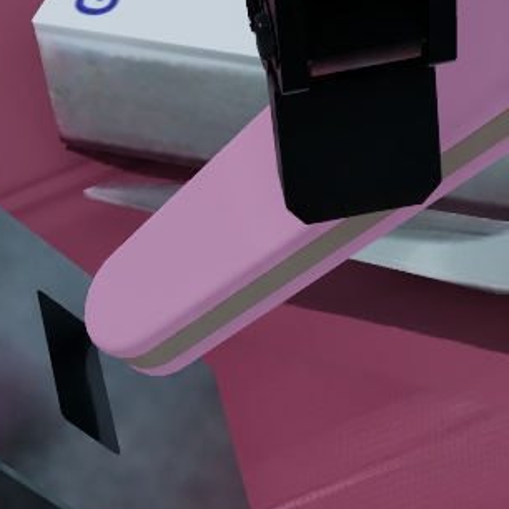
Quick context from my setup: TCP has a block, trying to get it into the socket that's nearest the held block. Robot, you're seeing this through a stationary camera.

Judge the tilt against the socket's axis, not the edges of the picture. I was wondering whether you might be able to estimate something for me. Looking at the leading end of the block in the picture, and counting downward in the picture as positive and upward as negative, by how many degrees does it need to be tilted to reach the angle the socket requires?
-4°
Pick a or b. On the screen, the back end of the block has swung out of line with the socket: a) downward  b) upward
b
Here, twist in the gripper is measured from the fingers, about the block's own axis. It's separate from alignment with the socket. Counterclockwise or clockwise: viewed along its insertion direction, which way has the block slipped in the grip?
It has slipped counterclockwise in the grip.
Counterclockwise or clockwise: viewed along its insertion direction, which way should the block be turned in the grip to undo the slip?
It should be turned clockwise in the grip.
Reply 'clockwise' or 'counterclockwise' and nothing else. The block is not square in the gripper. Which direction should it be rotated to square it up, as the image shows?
clockwise
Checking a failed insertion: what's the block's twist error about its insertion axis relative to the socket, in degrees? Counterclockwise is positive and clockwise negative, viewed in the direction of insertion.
5°
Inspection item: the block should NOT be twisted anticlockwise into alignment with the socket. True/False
True
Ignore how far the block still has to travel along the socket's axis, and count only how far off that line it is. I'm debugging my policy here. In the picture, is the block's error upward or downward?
Upward
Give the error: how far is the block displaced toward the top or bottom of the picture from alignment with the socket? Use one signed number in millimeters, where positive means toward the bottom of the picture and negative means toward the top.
-1 mm
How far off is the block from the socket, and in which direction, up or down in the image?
1 mm up
